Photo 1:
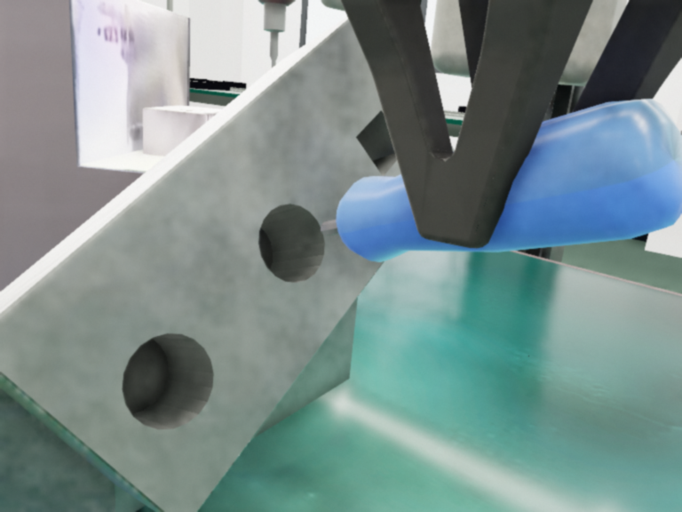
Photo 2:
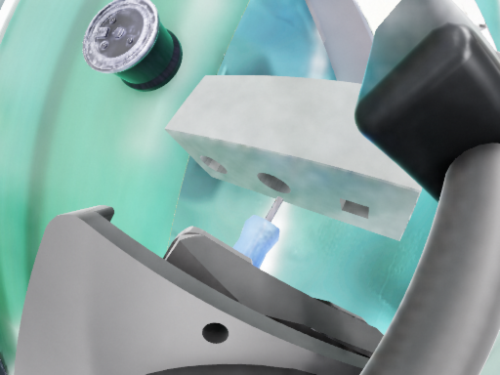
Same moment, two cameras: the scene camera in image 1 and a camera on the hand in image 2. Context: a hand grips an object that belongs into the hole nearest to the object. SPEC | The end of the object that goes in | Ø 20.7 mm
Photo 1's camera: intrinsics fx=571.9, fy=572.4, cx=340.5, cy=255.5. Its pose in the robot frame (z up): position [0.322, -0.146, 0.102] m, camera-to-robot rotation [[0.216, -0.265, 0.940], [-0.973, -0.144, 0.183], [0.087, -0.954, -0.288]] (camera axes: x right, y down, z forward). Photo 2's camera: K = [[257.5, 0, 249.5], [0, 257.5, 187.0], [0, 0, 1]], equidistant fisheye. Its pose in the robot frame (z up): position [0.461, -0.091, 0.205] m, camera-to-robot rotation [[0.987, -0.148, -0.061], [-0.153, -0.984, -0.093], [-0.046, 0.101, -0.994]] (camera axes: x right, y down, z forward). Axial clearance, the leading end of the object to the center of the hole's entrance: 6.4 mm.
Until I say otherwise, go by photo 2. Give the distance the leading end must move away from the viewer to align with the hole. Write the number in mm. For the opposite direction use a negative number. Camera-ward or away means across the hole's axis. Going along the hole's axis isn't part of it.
1.6
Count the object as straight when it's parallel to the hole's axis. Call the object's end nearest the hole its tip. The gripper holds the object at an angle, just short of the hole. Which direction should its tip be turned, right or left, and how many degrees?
Left, 2 degrees
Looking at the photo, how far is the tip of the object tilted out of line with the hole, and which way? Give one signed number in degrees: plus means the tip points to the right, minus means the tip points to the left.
2°
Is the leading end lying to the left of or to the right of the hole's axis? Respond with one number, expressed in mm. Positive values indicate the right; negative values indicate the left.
7.2
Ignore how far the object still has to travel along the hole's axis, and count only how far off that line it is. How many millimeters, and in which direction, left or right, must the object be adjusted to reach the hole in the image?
7.2 mm, left
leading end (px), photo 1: (326, 228)
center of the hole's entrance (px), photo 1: (293, 243)
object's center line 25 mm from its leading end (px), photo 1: (387, 216)
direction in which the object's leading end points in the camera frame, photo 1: [-0.59, 0.08, 0.80]
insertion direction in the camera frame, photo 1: [-0.62, 0.10, 0.78]
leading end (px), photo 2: (280, 198)
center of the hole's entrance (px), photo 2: (273, 183)
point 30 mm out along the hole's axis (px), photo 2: (248, 230)
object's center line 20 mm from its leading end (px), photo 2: (262, 229)
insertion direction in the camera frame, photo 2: [0.47, -0.84, 0.27]
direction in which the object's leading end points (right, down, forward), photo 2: [0.50, -0.83, 0.25]
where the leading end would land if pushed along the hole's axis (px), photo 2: (285, 188)
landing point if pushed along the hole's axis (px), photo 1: (312, 232)
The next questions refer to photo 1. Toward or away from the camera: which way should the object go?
Toward the camera
